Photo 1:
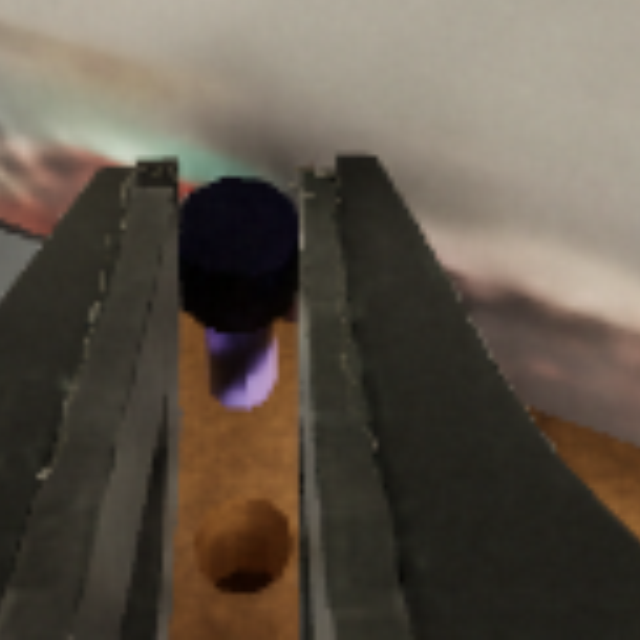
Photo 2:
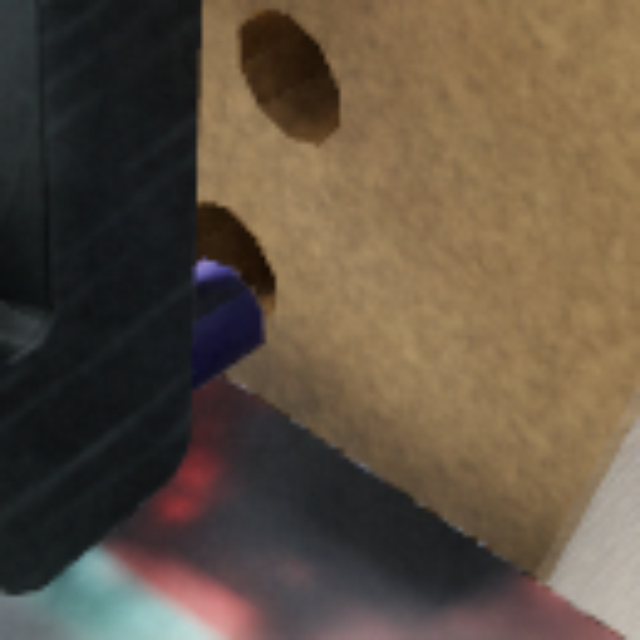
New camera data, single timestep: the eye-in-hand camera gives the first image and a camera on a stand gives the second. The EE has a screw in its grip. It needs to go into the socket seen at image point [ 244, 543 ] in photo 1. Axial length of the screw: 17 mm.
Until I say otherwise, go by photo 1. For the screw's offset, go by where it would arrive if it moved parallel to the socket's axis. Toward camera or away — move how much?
8 mm toward the camera.
